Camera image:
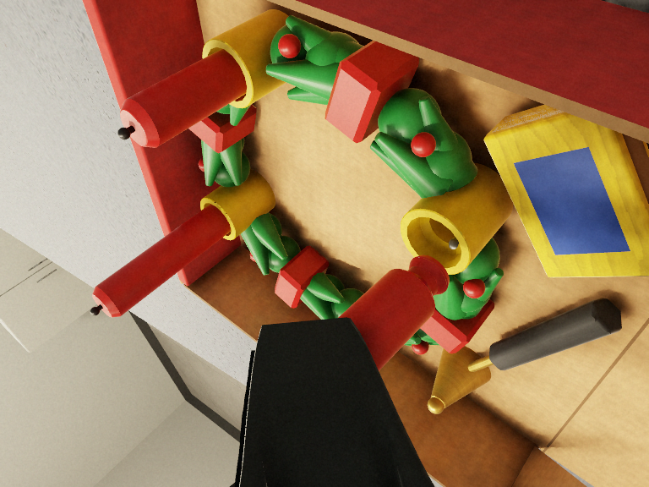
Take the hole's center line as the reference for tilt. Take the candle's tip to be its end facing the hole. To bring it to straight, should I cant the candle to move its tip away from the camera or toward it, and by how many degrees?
Tip away from the camera, 1.7°
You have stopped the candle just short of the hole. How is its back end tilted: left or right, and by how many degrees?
Left, 3.3°
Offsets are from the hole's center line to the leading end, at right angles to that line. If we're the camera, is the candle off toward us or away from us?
toward us
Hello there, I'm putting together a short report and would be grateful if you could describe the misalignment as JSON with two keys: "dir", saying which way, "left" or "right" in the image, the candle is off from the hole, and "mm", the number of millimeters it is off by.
{"dir": "right", "mm": 5.1}
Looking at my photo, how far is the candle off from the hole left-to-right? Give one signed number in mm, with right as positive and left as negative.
+5.1 mm
